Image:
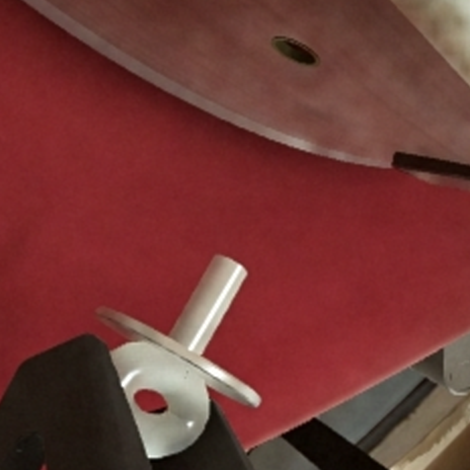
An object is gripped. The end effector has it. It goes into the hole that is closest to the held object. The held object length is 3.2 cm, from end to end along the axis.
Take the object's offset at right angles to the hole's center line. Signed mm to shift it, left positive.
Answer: 5.2 mm

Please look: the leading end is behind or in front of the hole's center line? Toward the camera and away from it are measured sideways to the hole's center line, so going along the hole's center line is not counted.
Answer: behind

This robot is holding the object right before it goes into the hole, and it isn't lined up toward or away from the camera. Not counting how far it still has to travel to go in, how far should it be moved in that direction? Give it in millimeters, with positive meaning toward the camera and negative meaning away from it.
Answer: +2.9 mm

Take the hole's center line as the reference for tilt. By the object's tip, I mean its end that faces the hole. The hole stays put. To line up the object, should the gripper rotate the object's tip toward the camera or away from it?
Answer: Rotate the tip 14° toward the camera.

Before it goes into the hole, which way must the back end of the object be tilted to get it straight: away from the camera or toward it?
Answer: The back end must be tilted 14° away from the camera.

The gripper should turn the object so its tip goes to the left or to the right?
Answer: So the tip goes to the left.

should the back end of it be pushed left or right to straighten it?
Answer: right
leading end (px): [230, 264]
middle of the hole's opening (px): [295, 53]
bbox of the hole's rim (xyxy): [275, 41, 314, 64]

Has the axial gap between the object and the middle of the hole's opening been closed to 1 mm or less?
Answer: no
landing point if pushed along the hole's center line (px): [323, 74]
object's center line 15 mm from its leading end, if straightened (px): [185, 353]
